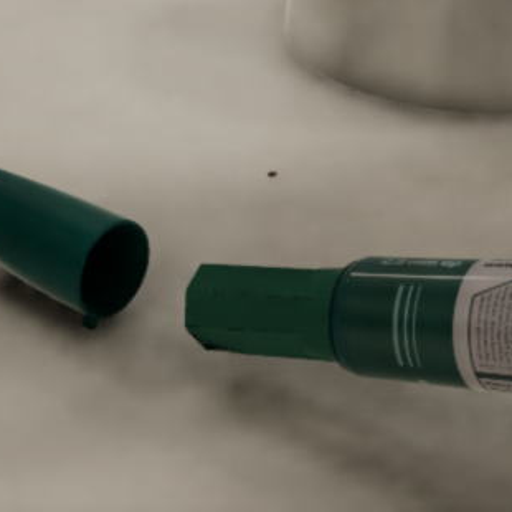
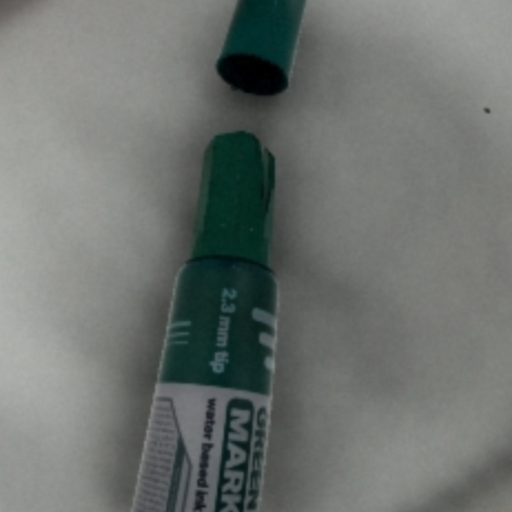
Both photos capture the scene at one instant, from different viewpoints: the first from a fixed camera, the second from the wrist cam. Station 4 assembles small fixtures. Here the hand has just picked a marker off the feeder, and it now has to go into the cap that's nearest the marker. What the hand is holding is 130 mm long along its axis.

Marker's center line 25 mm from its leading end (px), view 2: (230, 257)
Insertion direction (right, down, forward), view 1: [-0.75, -0.32, 0.58]
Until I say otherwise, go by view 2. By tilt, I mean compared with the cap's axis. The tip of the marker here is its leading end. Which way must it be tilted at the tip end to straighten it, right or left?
right
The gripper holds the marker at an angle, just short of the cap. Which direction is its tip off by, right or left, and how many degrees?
Left, 9.0 degrees
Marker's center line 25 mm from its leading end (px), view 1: (337, 315)
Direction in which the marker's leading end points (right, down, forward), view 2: [0.16, -0.91, 0.39]
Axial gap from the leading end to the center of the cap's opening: 20 mm
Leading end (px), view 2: (240, 153)
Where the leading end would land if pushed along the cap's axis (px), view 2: (261, 78)
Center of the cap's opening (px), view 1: (113, 269)
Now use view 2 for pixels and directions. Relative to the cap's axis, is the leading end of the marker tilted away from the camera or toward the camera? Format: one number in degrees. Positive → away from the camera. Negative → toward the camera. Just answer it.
15.7
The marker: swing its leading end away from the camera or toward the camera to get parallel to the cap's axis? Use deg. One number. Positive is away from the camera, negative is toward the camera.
-15.7
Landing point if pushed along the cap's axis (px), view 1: (123, 265)
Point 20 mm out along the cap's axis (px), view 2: (229, 149)
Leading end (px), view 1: (209, 306)
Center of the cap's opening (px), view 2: (251, 75)
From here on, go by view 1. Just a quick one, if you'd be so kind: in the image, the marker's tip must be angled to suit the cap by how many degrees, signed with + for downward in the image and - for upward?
-18.1°
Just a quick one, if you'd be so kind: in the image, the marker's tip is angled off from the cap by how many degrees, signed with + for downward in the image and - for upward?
+18.1°
